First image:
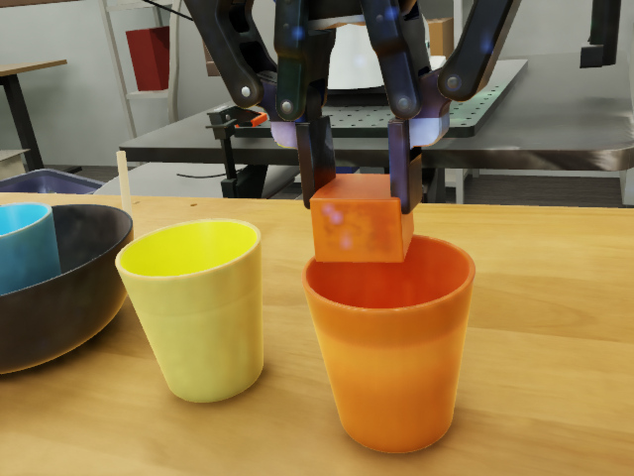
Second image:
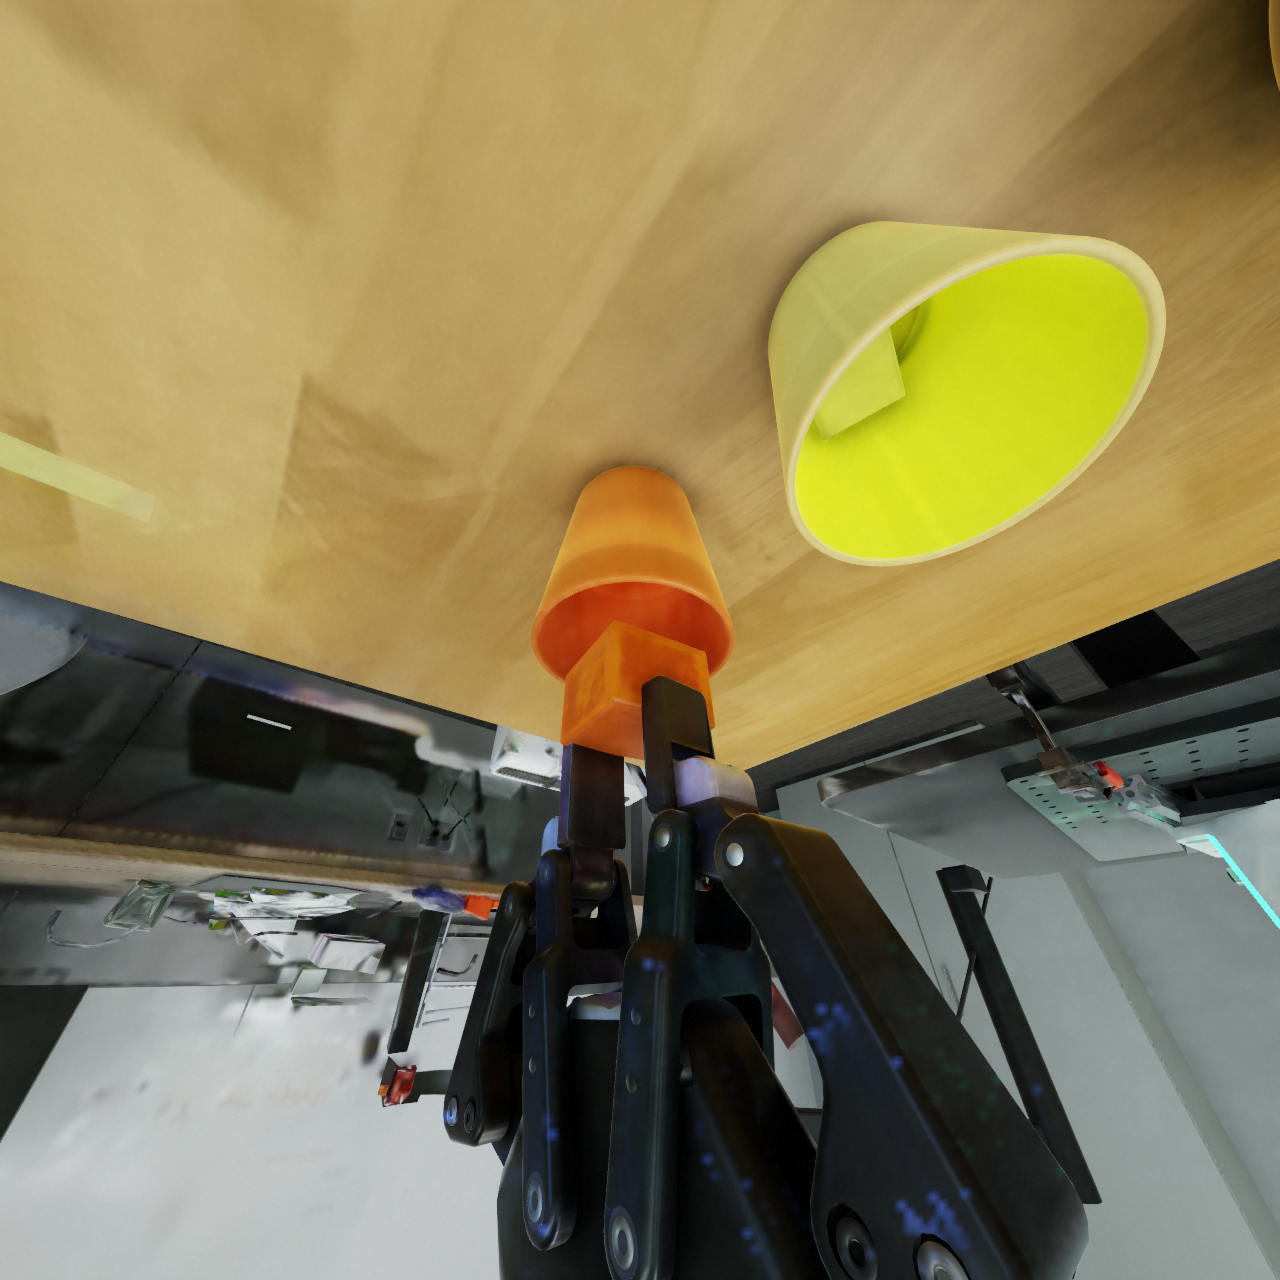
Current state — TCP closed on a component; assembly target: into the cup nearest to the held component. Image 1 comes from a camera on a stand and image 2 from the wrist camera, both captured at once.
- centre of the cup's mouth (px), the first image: (386, 267)
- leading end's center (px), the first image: (367, 246)
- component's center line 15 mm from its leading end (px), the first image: (364, 213)
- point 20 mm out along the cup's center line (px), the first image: (383, 226)
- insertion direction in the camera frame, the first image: [0.11, 0.92, 0.38]
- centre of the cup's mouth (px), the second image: (633, 649)
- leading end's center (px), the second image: (633, 663)
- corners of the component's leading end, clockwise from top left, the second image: (614, 617), (707, 650), (648, 698), (563, 675)
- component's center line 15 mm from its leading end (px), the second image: (635, 701)
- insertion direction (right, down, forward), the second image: [-0.02, -0.79, 0.61]
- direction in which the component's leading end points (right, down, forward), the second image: [-0.04, -0.80, 0.60]
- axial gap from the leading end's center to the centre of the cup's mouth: 12.4 mm
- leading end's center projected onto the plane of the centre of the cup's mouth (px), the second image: (633, 635)
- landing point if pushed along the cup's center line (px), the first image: (369, 271)

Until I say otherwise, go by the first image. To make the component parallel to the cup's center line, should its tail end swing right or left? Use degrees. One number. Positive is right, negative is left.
0

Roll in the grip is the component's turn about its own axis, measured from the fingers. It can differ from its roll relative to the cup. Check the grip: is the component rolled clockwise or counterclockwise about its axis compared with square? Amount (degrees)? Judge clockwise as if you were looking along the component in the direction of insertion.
10° counterclockwise

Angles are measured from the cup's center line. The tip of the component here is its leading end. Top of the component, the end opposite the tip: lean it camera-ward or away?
Camera-ward

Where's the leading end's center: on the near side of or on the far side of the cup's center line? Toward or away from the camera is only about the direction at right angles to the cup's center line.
near side

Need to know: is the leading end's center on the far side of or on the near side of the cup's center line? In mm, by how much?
2.9 mm to the near side

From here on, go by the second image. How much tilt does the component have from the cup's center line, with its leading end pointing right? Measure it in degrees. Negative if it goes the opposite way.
-1

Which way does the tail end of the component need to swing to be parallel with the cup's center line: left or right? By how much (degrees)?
1° left
